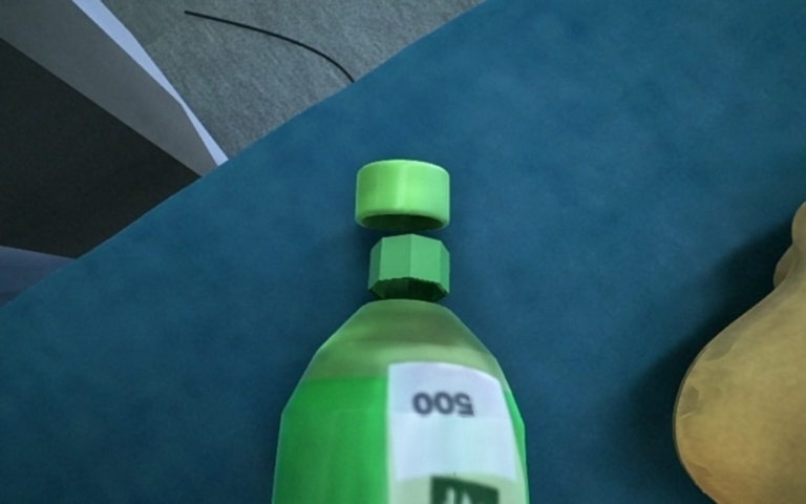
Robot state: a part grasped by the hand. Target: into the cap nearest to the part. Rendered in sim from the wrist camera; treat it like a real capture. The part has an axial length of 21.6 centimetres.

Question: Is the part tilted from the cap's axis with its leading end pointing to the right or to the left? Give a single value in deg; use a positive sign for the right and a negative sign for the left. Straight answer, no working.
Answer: +1
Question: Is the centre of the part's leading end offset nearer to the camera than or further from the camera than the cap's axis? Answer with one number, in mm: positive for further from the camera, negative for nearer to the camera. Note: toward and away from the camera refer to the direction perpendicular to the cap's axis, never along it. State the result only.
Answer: +3.4
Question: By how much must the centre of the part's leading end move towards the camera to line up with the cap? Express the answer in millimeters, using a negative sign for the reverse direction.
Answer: +3.4
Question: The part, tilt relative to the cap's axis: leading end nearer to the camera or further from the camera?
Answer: Further
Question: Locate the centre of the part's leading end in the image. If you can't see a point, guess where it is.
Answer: [410, 251]
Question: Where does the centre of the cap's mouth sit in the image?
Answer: [402, 222]
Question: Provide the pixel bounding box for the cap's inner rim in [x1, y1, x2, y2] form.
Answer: [360, 213, 443, 230]
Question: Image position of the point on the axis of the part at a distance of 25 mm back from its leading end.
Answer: [406, 325]
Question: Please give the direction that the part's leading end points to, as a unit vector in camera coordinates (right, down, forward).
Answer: [0.05, -0.91, 0.42]
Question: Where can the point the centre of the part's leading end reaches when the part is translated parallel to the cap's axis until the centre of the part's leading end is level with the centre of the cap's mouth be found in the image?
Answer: [411, 225]
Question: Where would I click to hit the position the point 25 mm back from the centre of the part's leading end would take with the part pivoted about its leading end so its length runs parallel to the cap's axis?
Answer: [407, 328]
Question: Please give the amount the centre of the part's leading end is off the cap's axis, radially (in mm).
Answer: 4.6
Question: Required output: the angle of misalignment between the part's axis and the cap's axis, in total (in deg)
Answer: 16
